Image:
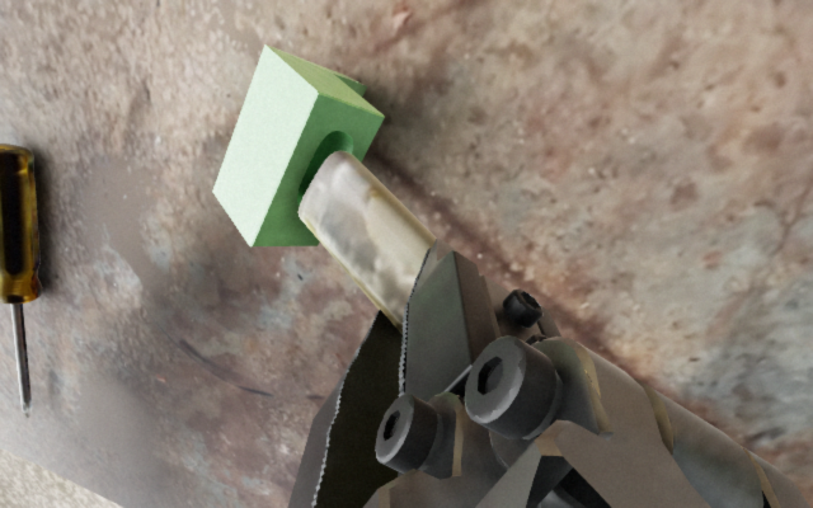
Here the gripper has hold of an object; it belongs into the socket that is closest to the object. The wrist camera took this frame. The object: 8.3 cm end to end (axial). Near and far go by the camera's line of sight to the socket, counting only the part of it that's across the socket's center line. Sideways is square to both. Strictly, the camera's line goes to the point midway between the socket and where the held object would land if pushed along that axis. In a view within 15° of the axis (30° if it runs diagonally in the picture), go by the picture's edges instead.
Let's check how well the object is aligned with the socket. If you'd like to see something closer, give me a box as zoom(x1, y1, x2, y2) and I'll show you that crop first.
zoom(200, 100, 460, 360)
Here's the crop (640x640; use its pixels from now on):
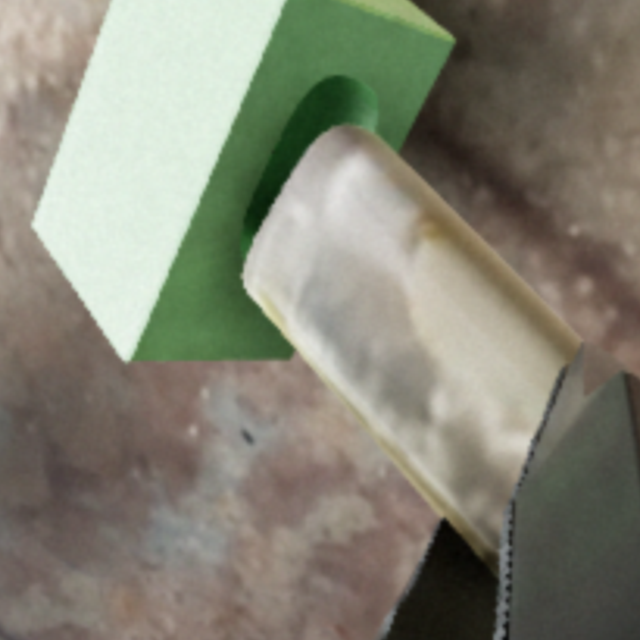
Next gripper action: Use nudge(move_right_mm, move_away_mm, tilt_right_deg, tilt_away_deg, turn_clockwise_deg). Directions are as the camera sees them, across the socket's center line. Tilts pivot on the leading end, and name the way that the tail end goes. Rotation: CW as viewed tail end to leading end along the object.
nudge(2.8, -0.1, -1, -7, 0)
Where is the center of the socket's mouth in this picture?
(309,178)
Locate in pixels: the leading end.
(302,208)
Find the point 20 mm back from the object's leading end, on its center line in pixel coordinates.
(411,323)
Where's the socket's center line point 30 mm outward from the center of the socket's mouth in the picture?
(462,341)
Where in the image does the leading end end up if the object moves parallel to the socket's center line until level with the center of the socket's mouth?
(291,196)
